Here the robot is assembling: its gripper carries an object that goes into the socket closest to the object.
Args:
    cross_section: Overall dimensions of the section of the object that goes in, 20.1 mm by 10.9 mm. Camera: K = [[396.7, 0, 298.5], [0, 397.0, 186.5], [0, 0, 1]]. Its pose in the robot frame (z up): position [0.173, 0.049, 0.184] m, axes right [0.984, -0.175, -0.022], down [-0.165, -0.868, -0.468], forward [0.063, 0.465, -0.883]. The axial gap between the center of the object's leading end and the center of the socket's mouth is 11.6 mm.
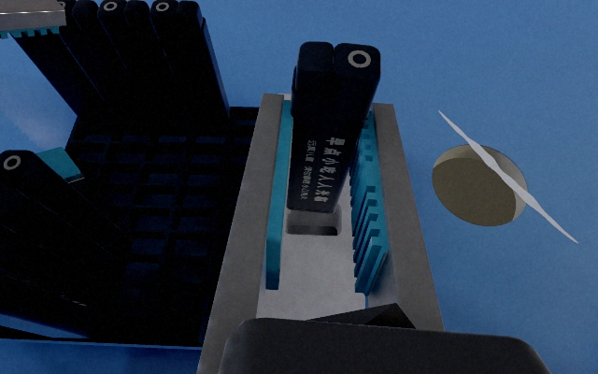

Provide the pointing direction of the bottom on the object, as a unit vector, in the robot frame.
[-0.07, 0.04, -1.00]
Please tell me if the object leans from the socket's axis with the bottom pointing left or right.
left
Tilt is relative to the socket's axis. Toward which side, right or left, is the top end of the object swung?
right
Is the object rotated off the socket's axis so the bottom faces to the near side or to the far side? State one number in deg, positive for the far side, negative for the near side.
1.4
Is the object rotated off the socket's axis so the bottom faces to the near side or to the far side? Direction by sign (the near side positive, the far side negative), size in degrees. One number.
-1.4
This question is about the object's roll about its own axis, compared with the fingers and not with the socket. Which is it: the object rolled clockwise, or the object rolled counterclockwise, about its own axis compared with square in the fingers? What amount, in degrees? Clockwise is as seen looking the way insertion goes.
clockwise, 1.4°
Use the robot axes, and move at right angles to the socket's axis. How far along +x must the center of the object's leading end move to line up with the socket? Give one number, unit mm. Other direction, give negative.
0.3
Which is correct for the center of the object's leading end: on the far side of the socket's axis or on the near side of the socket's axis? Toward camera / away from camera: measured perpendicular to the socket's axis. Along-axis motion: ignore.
far side
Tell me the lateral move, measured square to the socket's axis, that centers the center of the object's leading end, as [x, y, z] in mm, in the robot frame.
[0.3, -2.8, 0.0]
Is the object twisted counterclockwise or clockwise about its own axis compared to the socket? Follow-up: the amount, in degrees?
clockwise, 2.4°
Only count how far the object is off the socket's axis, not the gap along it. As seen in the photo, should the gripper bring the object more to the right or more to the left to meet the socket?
It should bring it more to the right.
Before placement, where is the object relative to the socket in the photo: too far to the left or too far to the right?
It's too far to the left.
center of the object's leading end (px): (310, 200)
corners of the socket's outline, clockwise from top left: (285, 200), (341, 202), (341, 236), (282, 234)
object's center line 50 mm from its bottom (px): (324, 129)
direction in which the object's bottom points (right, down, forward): [-0.05, 0.44, 0.89]
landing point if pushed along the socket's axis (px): (310, 212)
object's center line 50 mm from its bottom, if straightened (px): (311, 125)
